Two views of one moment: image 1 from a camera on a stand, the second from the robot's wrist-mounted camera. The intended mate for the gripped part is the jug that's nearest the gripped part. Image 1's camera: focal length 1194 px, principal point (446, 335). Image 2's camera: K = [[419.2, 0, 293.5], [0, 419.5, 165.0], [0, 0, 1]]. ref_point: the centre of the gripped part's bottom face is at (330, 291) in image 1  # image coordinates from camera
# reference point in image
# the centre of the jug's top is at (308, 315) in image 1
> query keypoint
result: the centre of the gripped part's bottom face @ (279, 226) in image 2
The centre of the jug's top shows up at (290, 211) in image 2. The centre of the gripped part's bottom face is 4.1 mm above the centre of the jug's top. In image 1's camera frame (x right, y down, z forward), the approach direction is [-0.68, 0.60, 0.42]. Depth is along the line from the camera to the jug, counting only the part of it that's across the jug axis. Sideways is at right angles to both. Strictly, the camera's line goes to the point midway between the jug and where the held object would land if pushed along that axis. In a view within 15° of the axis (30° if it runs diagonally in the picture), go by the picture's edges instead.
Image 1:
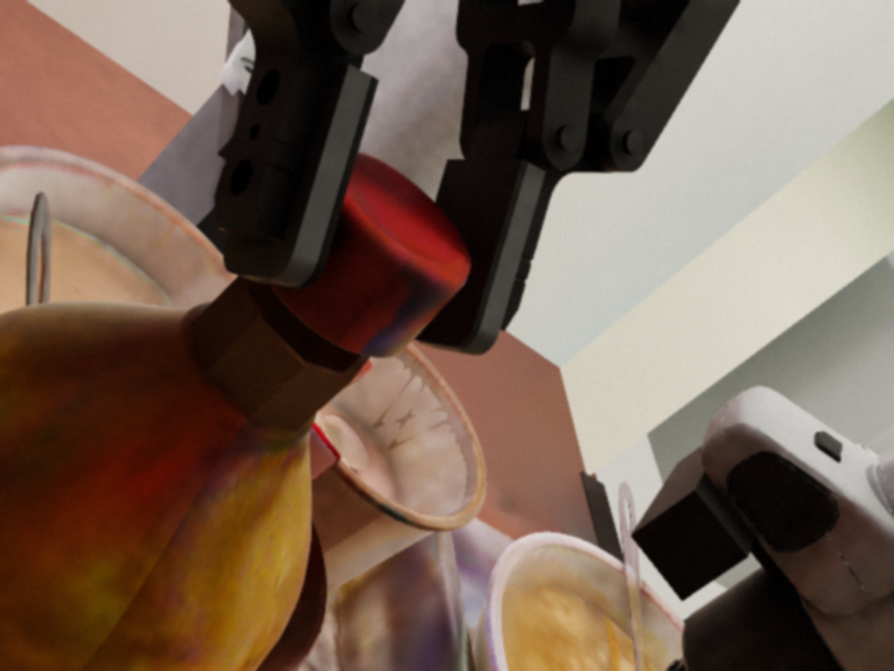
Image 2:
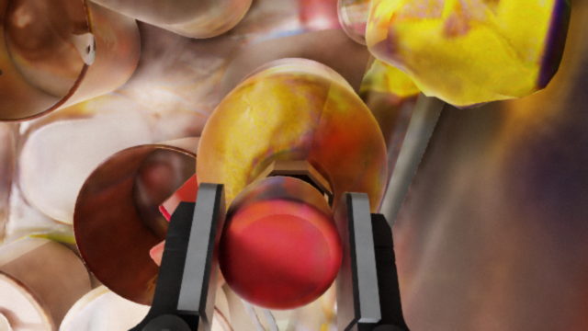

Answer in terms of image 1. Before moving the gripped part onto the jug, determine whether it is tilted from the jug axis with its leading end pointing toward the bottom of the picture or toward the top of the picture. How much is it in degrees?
6° down
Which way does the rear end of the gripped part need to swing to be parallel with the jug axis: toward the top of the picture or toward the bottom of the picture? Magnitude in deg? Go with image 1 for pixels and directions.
6° down
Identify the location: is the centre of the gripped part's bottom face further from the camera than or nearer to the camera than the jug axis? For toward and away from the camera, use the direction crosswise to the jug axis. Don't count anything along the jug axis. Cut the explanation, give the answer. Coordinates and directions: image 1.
further
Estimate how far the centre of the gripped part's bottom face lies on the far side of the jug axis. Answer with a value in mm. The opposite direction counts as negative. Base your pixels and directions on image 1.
5.4
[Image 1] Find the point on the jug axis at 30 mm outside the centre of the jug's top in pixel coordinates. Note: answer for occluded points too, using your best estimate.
(416, 212)
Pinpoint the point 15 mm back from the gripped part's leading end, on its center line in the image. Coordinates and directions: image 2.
(280, 248)
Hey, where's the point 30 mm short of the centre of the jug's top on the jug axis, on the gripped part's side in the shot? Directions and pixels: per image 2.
(289, 246)
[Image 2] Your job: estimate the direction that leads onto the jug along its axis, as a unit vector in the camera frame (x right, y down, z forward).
[0.00, -0.21, 0.98]
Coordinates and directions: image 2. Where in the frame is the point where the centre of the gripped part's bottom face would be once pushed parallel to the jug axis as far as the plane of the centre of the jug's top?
(279, 222)
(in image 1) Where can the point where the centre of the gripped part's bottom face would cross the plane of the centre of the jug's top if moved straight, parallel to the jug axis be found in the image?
(316, 304)
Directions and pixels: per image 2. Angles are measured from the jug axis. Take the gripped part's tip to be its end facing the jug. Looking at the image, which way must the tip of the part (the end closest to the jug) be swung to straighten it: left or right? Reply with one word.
right
